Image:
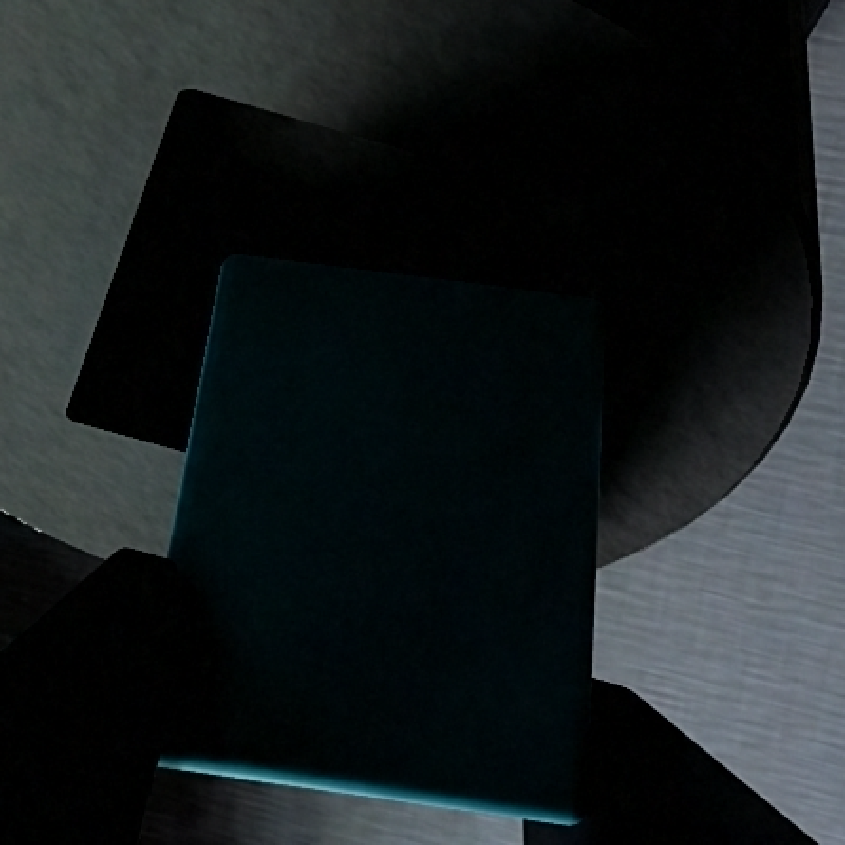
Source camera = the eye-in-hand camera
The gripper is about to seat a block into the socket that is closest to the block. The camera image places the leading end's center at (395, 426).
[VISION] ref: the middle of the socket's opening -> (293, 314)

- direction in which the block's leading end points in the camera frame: [0.15, -0.73, 0.67]
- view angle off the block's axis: 56°
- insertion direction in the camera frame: [0.14, -0.68, 0.72]
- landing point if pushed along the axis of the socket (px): (400, 384)
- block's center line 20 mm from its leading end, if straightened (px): (373, 638)
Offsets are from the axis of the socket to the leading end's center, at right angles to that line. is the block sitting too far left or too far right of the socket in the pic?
too far right
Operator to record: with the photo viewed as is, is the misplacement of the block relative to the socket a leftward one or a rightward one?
Rightward
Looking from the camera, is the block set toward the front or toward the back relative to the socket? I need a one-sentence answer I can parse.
It is set toward the back.
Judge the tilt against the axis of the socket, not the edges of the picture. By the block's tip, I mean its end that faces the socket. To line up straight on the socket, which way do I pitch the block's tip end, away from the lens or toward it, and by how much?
Away from the lens, 4°
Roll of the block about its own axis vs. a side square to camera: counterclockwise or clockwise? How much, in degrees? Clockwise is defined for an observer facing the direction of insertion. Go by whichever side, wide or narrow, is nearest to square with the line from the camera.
0°
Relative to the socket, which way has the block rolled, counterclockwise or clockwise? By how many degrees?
13° counterclockwise
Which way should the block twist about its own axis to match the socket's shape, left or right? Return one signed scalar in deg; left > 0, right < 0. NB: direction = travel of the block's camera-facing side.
-13
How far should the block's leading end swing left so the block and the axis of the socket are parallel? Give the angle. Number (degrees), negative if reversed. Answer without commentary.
0
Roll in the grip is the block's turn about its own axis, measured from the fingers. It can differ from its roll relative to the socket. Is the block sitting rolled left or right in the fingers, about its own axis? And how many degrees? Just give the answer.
14° left
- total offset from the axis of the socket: 11 mm
